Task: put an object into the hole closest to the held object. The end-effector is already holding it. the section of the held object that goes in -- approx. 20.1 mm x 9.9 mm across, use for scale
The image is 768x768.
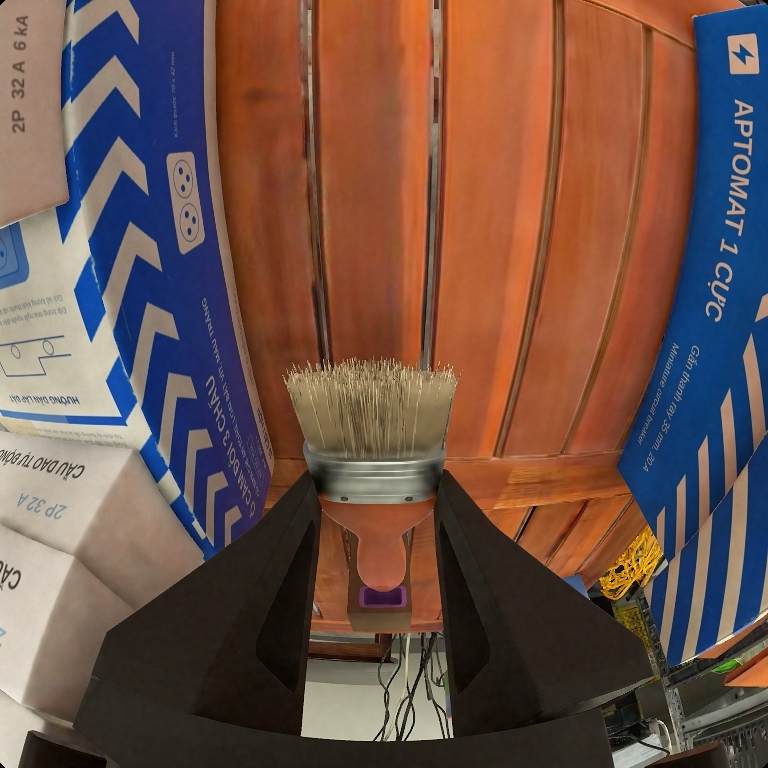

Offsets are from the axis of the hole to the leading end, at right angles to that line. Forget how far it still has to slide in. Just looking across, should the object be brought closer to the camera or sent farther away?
closer
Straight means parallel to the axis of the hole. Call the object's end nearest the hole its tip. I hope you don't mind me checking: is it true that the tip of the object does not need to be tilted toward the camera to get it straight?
No
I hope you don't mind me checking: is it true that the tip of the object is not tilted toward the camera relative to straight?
Yes
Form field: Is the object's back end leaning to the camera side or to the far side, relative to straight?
The back end leans 9.1° to the camera side.
